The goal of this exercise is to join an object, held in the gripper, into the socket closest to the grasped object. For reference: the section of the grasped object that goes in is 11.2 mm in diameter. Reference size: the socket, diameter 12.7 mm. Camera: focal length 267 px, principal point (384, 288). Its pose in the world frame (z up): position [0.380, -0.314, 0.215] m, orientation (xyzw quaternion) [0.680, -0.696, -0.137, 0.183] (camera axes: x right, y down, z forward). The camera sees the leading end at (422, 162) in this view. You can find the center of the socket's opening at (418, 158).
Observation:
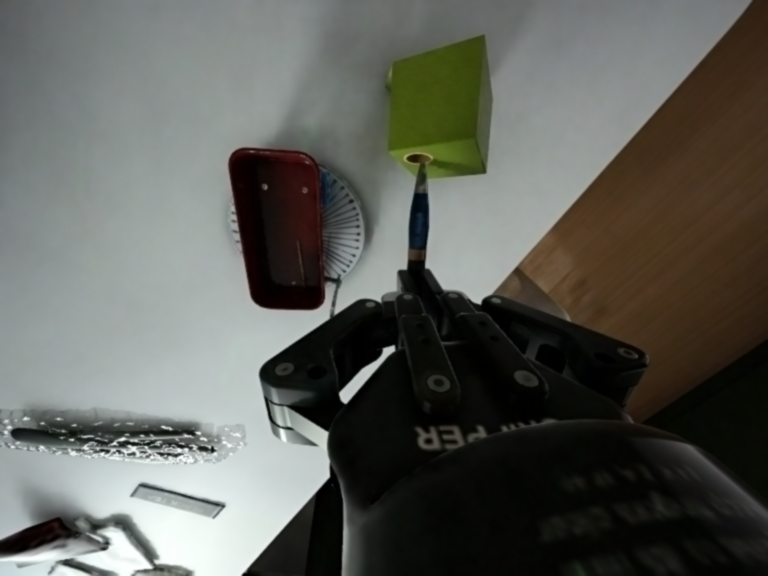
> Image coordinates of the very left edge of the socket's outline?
(405, 158)
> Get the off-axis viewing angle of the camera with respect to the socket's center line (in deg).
69.5 deg
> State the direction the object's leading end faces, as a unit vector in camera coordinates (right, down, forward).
[0.02, -0.93, -0.35]
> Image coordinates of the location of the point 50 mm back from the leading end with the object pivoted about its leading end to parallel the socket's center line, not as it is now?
(416, 259)
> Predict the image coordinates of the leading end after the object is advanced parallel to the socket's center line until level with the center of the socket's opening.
(423, 158)
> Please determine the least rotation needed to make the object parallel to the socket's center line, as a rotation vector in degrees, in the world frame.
[0, 15, -3]
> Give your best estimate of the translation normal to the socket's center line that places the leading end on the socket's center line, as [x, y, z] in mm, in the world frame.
[-0.1, 2.4, -0.8]
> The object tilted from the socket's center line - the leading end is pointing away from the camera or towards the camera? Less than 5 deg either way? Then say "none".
Towards
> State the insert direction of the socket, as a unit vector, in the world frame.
[0.93, -0.08, -0.35]
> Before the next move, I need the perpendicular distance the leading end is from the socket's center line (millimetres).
2.6 mm
